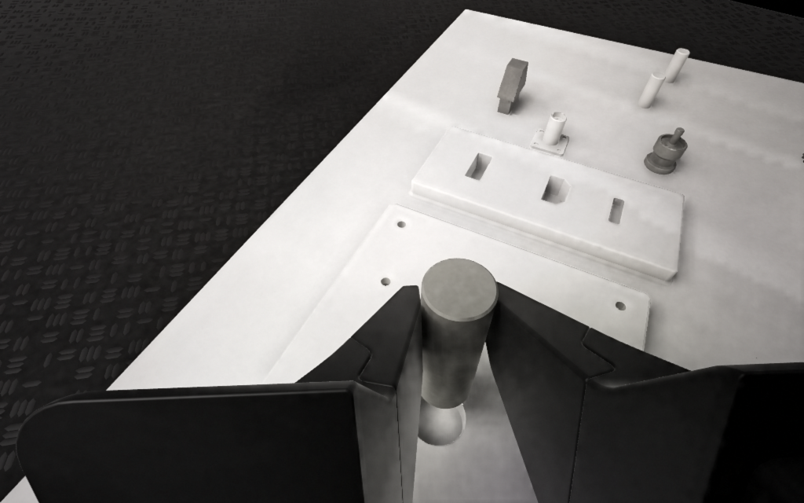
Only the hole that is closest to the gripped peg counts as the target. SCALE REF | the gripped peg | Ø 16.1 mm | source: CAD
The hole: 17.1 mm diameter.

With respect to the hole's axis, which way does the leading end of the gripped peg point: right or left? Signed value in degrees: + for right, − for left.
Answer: 2

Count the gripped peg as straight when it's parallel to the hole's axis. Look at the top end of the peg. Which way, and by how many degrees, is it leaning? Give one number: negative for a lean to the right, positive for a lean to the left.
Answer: +2°

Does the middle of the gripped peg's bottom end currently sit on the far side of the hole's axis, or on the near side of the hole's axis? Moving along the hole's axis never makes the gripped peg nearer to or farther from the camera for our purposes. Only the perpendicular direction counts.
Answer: far side

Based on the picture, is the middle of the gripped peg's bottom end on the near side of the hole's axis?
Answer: no

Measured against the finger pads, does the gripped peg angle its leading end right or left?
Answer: left

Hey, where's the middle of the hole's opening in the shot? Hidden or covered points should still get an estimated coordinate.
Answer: [437, 415]

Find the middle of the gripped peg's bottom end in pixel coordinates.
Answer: [443, 382]

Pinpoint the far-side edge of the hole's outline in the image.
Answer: [444, 389]

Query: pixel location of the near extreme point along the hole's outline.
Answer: [430, 444]

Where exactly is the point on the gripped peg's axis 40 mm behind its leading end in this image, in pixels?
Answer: [455, 310]

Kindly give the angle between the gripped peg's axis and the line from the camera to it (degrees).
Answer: 23°

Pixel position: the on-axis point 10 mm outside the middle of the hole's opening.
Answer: [440, 404]

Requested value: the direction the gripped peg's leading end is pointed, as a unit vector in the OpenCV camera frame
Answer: [0.01, 0.64, 0.77]

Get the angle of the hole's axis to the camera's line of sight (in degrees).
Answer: 19°

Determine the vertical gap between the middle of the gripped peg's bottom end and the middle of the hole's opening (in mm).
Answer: 11.1 mm

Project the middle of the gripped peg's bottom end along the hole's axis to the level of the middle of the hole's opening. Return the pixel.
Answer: [440, 395]

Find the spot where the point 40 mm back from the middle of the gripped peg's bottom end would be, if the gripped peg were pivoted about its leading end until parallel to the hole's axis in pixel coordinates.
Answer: [461, 312]
